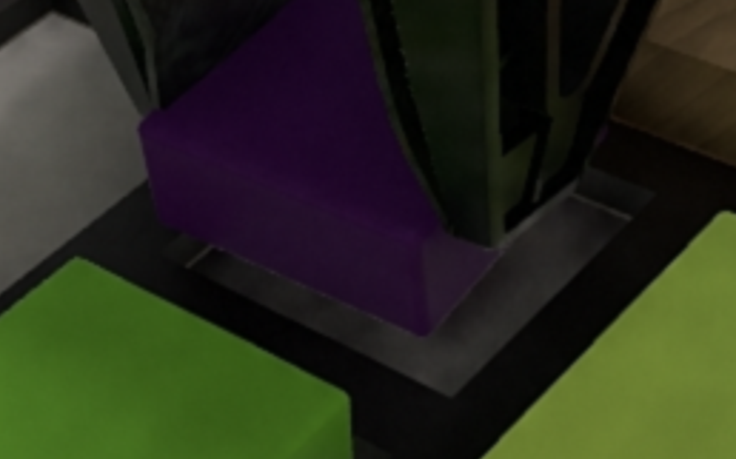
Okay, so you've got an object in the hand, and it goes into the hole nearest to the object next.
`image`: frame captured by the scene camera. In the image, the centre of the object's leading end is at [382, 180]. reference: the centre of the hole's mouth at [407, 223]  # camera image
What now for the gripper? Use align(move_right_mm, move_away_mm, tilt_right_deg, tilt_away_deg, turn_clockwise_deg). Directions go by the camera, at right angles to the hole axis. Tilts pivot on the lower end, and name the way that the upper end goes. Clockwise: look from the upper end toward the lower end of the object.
align(2.0, -2.1, 4, 4, 1)
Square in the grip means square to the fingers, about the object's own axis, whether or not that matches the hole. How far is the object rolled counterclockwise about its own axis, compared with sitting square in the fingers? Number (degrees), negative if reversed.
0
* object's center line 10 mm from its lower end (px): [370, 88]
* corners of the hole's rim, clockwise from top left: [155, 253], [370, 78], [659, 193], [452, 399]
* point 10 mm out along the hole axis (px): [405, 127]
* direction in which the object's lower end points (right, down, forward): [0.16, 0.69, 0.71]
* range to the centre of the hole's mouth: 16.8 cm
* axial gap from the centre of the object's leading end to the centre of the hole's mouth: 3 mm
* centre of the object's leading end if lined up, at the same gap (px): [406, 195]
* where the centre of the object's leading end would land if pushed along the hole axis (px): [383, 208]
